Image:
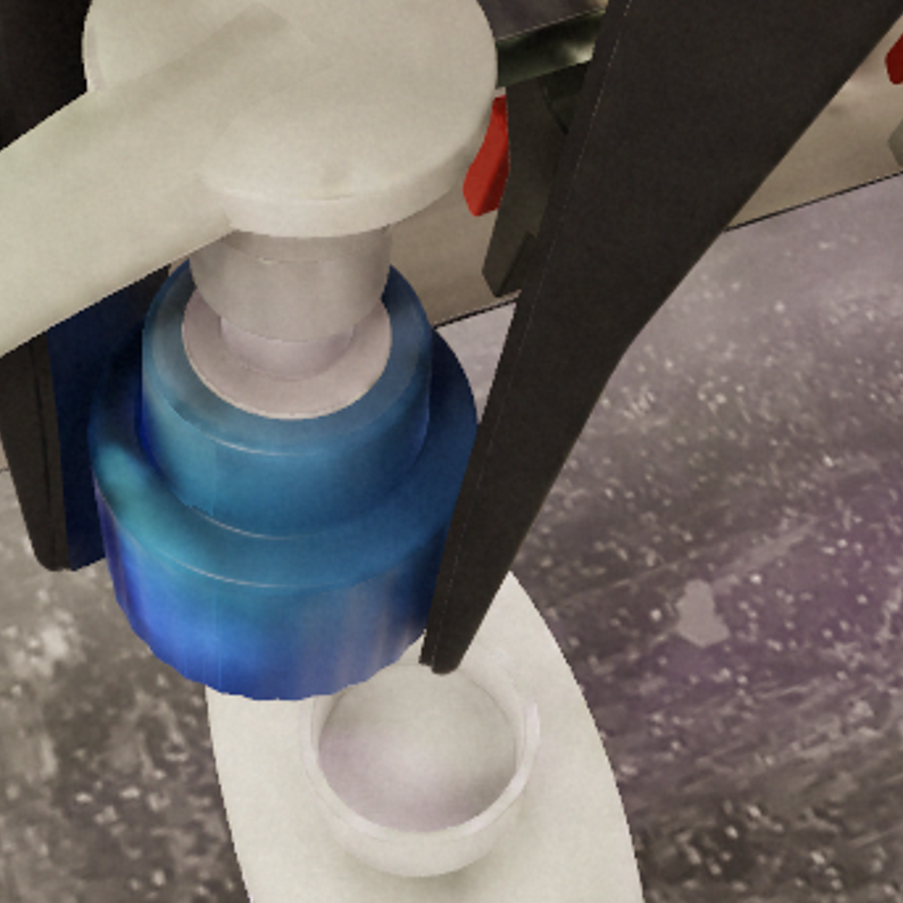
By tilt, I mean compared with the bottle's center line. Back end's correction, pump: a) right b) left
b
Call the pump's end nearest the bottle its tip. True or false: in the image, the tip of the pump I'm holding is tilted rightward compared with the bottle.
False
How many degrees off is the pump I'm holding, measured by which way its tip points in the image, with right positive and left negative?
-5°
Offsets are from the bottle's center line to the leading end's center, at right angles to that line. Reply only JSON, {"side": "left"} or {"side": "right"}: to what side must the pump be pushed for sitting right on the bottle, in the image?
{"side": "right"}
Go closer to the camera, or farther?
Closer.
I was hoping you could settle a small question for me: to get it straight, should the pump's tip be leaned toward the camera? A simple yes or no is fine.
No
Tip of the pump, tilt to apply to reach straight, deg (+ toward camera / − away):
-2°
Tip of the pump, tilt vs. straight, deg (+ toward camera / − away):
2°
